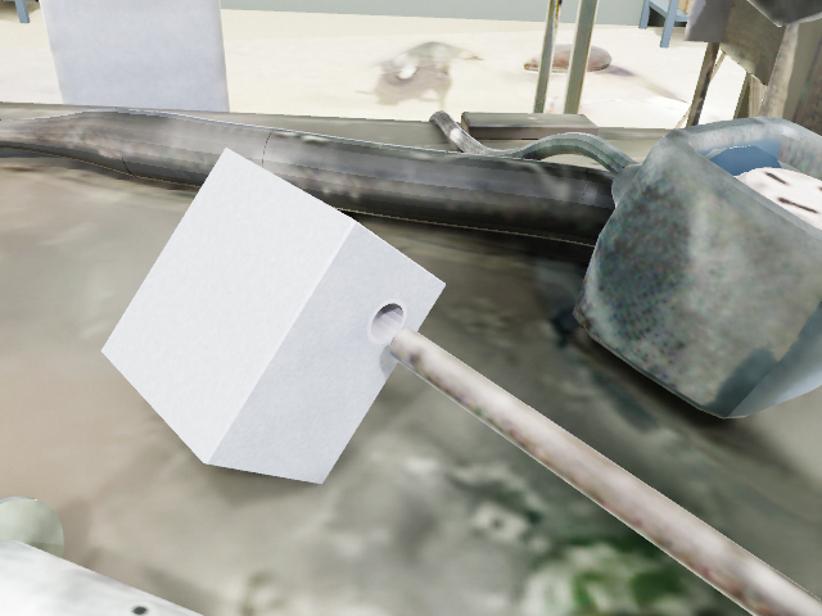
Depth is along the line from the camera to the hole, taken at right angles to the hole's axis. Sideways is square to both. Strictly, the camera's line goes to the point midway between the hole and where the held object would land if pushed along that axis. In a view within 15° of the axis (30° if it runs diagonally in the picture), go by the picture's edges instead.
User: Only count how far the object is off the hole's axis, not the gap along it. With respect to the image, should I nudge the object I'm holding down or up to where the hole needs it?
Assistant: up

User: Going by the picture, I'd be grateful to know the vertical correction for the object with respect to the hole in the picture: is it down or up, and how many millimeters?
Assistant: Up, 2.0 mm

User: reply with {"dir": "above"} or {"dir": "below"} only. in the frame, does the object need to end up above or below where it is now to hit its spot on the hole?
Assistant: {"dir": "above"}

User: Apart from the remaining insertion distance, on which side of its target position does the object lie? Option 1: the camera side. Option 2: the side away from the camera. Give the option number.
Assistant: 1
